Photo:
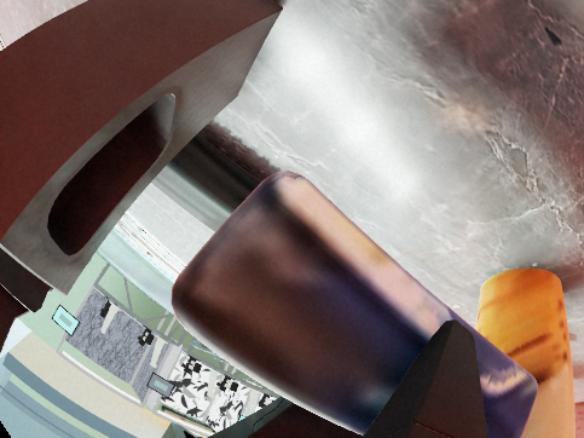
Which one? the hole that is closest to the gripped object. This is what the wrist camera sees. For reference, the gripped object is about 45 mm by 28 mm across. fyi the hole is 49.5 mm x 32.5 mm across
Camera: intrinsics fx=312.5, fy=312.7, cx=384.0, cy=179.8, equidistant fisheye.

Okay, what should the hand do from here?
Tilt the gripped object's tail end 9° up in the image, pivoting on its leading end. Twist it 13° clockwise, as seen from its tail end. Shift the gripped object 5.3 mm down in the image and 7.8 mm farther from the camera. Then push it straight in.

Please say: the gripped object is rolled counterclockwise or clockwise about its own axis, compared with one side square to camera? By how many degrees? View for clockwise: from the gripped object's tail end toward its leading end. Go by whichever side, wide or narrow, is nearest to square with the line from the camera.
10° clockwise
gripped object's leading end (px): (219, 229)
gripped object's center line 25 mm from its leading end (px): (297, 297)
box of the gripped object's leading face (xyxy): [164, 162, 280, 290]
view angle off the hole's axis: 67°
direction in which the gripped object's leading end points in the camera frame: [-0.68, -0.69, -0.24]
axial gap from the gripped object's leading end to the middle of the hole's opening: 32.2 mm
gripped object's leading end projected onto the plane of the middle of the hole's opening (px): (120, 149)
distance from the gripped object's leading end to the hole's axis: 9.4 mm
